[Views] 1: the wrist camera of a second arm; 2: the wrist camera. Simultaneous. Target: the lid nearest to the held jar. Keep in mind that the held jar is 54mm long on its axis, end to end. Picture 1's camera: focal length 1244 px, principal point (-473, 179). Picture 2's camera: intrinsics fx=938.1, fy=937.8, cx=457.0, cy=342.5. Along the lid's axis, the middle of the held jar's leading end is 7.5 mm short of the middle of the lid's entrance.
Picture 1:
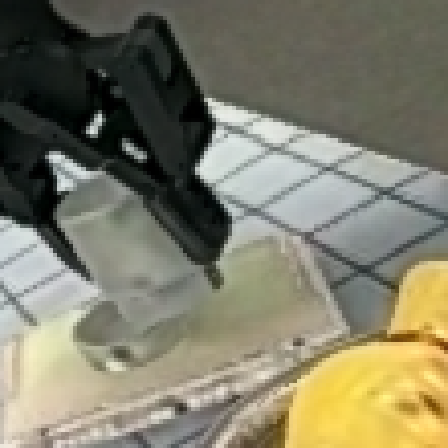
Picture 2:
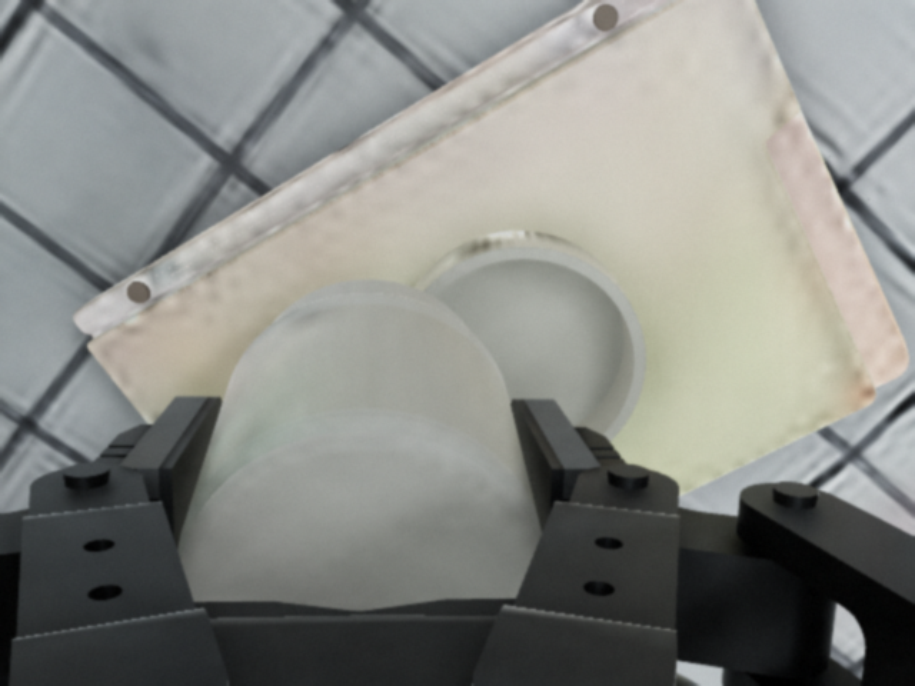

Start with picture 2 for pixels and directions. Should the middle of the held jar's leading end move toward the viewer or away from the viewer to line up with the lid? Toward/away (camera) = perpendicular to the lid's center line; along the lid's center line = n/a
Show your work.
Picture 2: leading end at (369, 387), lid at (520, 368)
Picture 1: leading end at (173, 295), lid at (122, 315)
Let g be the gap along the axis, d the offset away from picture 2's camera, and s the offset to the right in picture 2
s ≈ -27.5 mm
In picture 2 it looks -1.3 mm out along the axis: 0.39 g + 0.9 d + 0.19 s = -1.3
In picture 1 it looks -1.4 mm out along the axis: 0.89 g + 0.34 d + 0.3 s = -1.4
Solving: g = 7.2 mm, d = 1.2 mm
Answer: toward
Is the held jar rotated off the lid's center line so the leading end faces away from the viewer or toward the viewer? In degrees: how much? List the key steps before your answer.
Leading end at (369, 387)
50 mm back along its center line: (364, 568)
If it were straight, that would be at (337, 543)
The difference has a component of 26.4 px away from the viewer
At about 6.56 px/mm, that's 26.4 / 6.56 = 4.0 mm
Its tail end leans asin(4.0 / 50) = 5° that way, so its leading end points toward the viewer
Answer: 5 degrees toward
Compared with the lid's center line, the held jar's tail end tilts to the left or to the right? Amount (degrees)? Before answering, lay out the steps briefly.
Leading end at (369, 387)
50 mm back along its center line: (364, 568)
If it were straight, that would be at (337, 543)
The difference has a component of 25.4 px to the right
At about 7.7 px/mm, that's 25.4 / 7.7 = 3.3 mm
Its tail end leans asin(3.3 / 50) = 4° that way, so its leading end points to the left
Answer: 4 degrees right
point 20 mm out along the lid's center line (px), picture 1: (100, 279)
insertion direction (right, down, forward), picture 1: [0.57, 0.81, 0.15]
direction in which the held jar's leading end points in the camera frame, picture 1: [0.54, 0.84, 0.05]
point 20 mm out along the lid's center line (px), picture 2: (528, 414)
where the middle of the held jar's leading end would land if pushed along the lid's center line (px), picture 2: (372, 371)
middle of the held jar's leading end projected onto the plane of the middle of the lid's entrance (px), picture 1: (182, 309)
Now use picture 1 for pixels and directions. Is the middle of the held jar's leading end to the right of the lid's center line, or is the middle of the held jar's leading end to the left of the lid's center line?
right
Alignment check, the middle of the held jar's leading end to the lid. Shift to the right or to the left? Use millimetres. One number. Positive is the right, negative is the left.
-21.5
